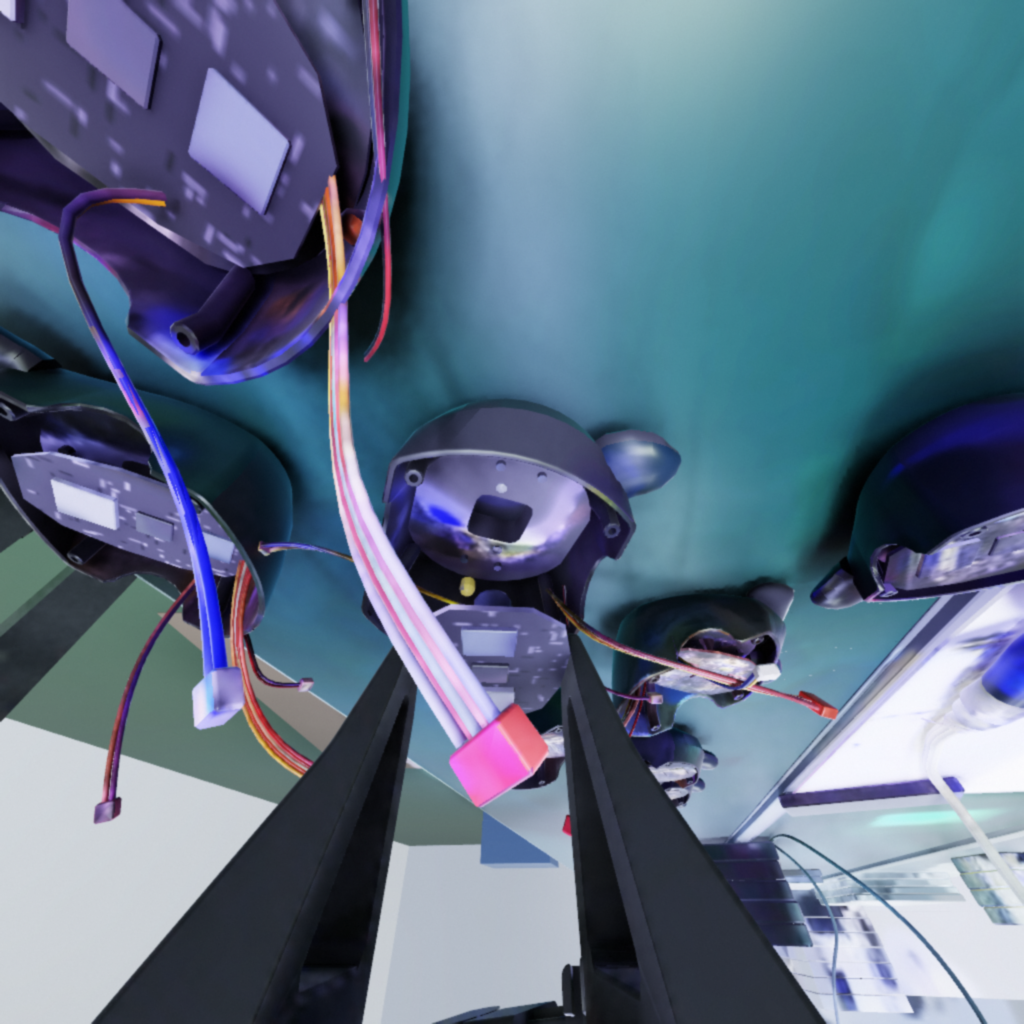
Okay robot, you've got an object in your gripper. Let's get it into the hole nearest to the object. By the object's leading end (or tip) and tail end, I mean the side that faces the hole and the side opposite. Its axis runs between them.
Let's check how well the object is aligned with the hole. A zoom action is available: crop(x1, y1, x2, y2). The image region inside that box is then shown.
crop(340, 410, 670, 740)
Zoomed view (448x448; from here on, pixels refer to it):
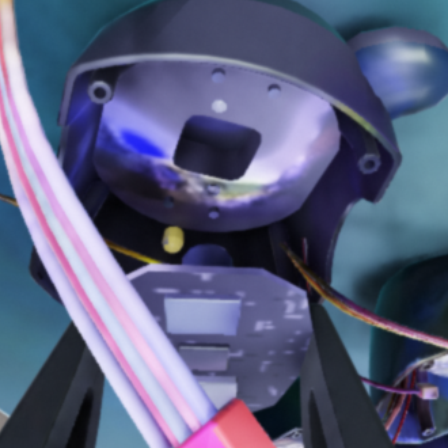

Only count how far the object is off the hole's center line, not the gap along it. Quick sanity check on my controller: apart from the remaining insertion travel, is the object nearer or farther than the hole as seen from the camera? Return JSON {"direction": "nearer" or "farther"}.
{"direction": "farther"}

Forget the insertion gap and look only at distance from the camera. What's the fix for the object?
Move it toward the camera.

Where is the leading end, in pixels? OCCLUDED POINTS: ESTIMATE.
(207, 256)

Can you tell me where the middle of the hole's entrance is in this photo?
(216, 149)

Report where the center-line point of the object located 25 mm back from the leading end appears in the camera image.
(203, 360)

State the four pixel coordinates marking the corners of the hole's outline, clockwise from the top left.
(188, 110), (267, 131), (240, 183), (168, 166)

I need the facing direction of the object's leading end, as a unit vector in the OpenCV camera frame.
[0.00, -0.68, 0.74]

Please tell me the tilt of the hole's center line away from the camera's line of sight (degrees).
44°

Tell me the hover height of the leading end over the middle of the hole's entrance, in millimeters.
27.7 mm

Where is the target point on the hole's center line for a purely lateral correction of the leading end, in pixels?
(211, 233)

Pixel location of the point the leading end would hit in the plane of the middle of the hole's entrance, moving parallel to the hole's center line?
(212, 172)
